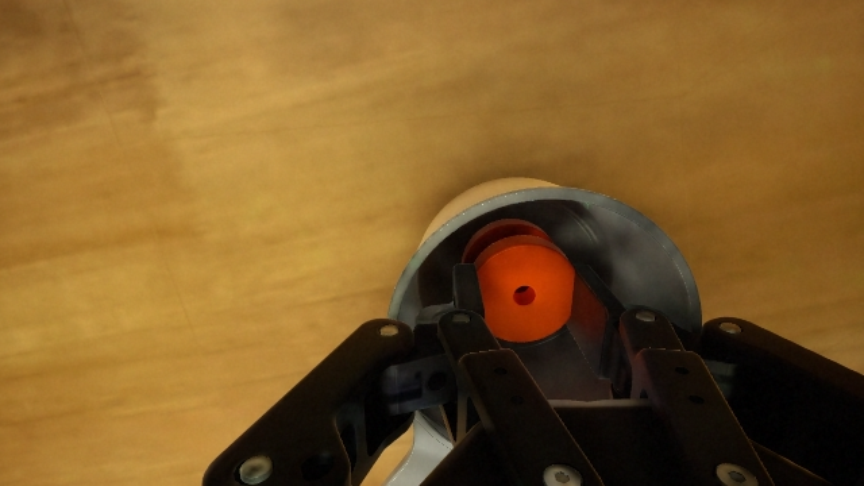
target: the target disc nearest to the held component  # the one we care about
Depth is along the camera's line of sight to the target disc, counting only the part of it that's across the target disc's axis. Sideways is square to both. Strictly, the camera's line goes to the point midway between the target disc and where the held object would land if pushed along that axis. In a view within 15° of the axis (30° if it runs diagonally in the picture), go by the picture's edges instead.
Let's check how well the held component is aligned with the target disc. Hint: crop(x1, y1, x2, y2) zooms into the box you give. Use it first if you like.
crop(410, 180, 610, 380)
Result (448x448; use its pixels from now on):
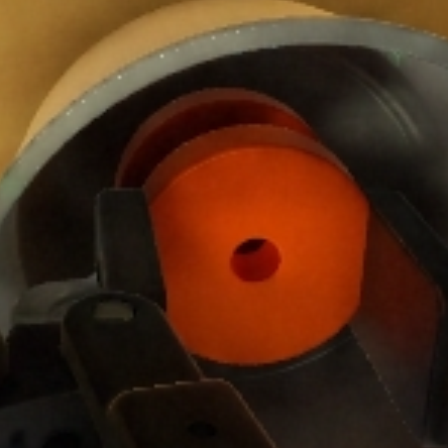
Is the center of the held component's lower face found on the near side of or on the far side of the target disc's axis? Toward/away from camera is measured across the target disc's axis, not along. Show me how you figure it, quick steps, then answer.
Leading end at (244, 232), target disc at (229, 211)
Gap along the axis ≈ 5.5 mm
Pushed straight on, it lands at (239, 220)
Its miss has a component of 11.8 px to the far side
Scale that way ≈ 5.78 px/mm
Offset = 11.8 / 5.78 = 2.0 mm
Final answer: far side
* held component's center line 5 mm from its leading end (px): (250, 246)
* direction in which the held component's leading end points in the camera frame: [0.00, -0.35, 0.94]
